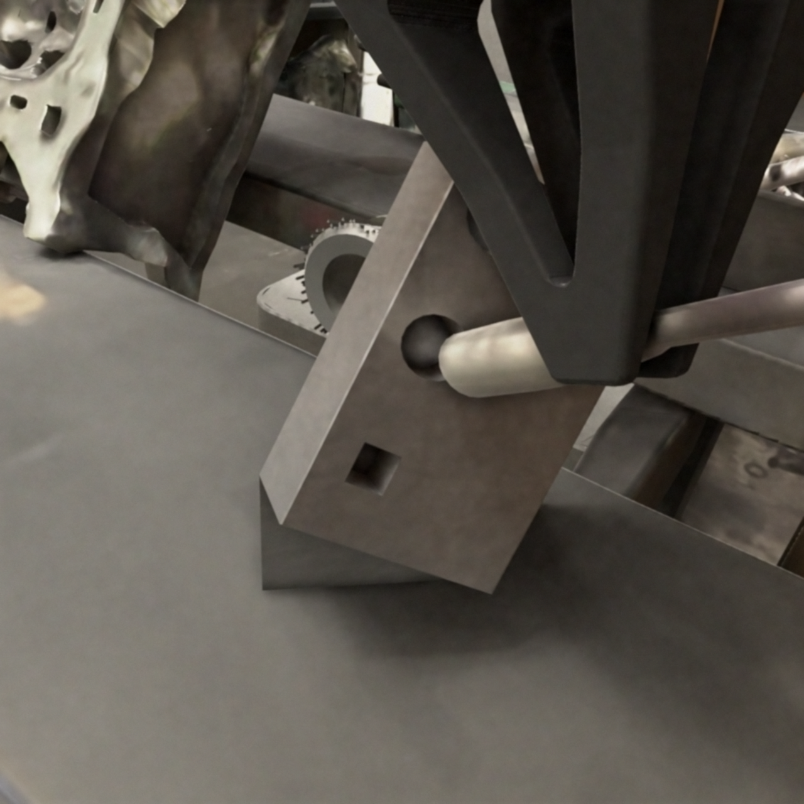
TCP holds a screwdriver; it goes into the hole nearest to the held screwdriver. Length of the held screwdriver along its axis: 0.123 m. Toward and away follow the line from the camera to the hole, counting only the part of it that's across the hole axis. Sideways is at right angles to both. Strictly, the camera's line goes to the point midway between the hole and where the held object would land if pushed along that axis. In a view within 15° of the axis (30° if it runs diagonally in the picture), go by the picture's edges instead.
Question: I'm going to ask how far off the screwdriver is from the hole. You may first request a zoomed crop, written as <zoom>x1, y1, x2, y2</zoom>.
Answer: <zoom>370, 290, 560, 480</zoom>
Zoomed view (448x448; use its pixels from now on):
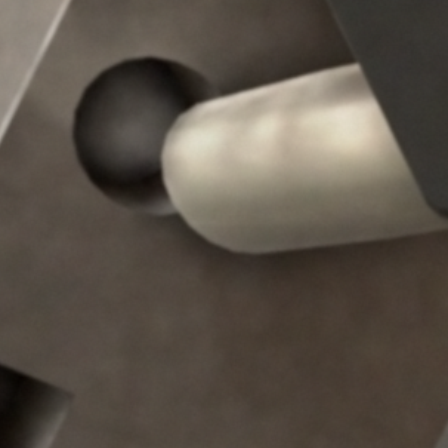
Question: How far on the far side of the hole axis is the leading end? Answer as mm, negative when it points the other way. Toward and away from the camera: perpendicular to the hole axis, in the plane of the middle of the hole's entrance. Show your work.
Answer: Leading end at (234, 177), hole at (155, 136)
Gap along the axis ≈ 3.6 mm
Pushed straight in, it lands at (216, 167)
Its miss has a component of 68.4 px further from the camera
Scale that way ≈ 10.38 px/mm
Offset = 68.4 / 10.38 = 6.6 mm
Answer: 6.6
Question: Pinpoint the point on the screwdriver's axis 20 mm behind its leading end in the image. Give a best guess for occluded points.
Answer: (379, 149)
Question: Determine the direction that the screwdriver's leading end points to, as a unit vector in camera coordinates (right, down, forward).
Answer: [-0.46, 0.06, 0.89]
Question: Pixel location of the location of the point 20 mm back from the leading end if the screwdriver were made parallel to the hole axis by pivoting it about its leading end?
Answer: (345, 243)
